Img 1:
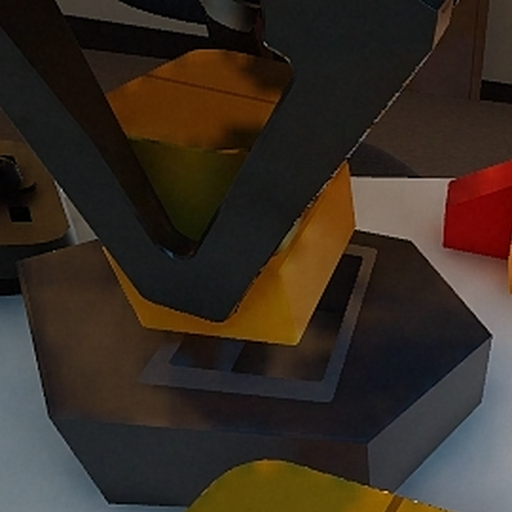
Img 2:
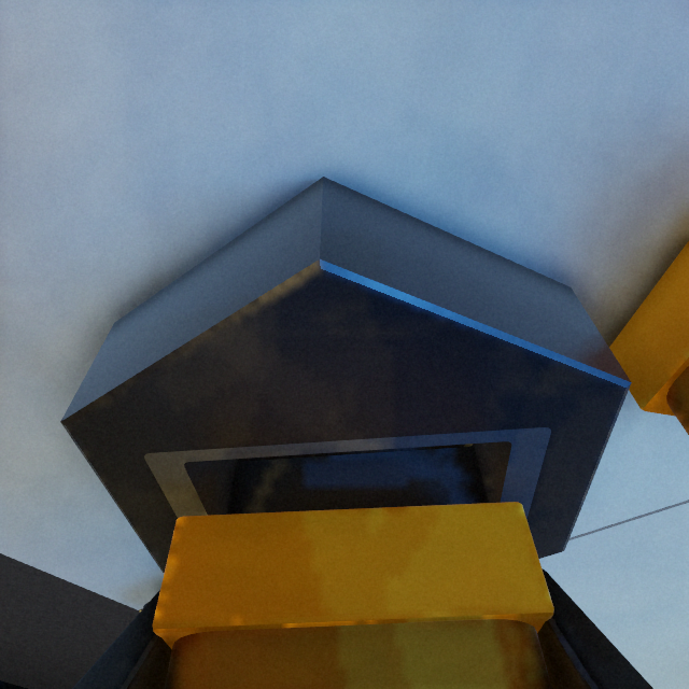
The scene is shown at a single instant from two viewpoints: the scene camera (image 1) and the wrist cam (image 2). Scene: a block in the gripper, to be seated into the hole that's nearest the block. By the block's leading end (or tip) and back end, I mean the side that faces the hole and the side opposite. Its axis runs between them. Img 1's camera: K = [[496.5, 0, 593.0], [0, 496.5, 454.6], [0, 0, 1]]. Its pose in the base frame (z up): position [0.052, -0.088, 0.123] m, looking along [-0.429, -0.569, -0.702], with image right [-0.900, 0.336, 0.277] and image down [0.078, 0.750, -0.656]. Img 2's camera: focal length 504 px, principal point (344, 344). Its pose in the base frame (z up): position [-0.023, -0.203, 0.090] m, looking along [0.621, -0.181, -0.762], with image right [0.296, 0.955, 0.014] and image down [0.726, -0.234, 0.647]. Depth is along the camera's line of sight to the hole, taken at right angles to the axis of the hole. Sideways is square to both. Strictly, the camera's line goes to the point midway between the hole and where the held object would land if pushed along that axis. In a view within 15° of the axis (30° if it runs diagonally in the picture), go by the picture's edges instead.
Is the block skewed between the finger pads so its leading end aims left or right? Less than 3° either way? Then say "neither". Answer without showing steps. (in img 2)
neither
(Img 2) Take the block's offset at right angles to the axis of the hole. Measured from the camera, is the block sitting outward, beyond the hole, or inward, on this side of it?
Outward
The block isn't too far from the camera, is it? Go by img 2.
Yes, it is.
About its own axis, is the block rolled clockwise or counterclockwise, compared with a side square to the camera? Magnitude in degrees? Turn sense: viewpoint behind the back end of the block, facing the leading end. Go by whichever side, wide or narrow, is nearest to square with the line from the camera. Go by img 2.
Counterclockwise, 1°
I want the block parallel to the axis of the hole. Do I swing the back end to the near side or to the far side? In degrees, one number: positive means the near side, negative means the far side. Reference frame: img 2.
3
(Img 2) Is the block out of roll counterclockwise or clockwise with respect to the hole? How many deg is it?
Clockwise, 3°
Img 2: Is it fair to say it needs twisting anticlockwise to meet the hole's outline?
Yes
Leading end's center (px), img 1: (268, 267)
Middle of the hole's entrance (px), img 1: (283, 301)
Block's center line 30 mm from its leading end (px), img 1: (234, 142)
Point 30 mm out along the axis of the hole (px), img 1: (262, 190)
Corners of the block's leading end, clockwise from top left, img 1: (245, 206), (356, 225), (297, 346), (140, 328)
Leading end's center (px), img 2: (351, 546)
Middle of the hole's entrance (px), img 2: (351, 498)
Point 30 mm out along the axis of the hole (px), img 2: (355, 657)
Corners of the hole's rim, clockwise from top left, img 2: (182, 462), (512, 441), (494, 529), (222, 544)
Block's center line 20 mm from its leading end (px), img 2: (355, 660)
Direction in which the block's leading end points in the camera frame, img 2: [-0.03, -0.69, 0.73]
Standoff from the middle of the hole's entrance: 9.5 mm
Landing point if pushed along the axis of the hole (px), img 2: (350, 504)
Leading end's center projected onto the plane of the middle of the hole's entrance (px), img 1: (274, 298)
